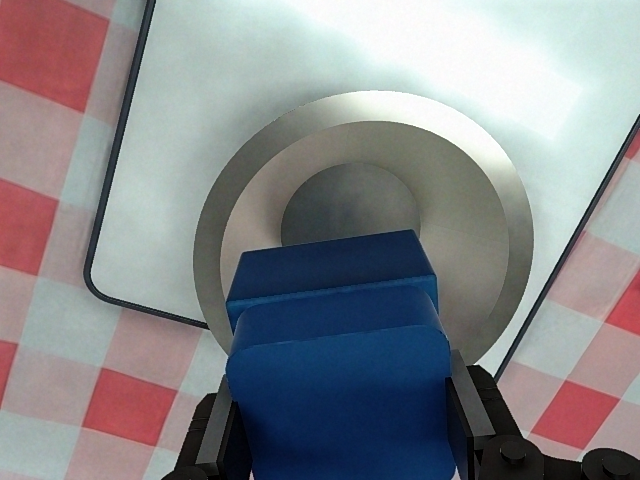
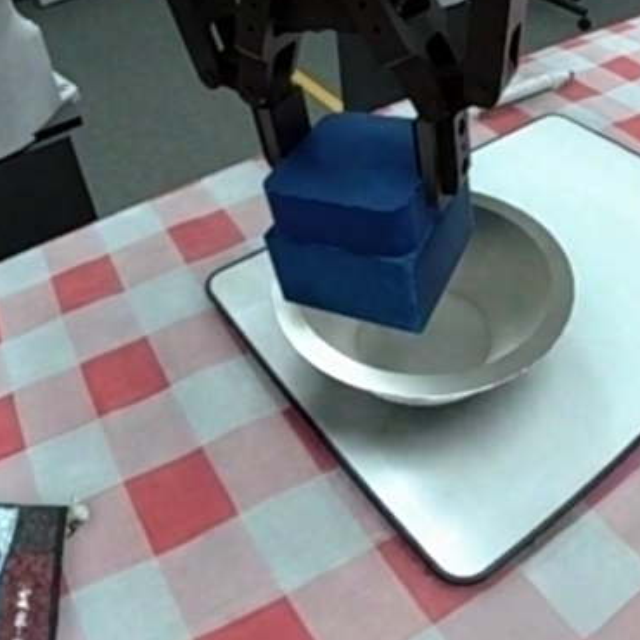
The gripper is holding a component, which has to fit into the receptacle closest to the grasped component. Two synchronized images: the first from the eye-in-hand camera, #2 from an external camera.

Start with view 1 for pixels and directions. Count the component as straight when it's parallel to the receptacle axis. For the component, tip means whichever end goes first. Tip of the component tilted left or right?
Right

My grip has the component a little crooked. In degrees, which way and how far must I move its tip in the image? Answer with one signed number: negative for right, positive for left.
6°

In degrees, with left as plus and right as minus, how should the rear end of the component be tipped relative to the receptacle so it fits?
-6°

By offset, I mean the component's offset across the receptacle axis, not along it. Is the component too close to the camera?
No.

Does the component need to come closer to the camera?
Yes.

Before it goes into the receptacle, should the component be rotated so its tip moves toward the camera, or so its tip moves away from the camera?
It should be rotated so its tip moves away from the camera.

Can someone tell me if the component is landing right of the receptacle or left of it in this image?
It's landing left of it.
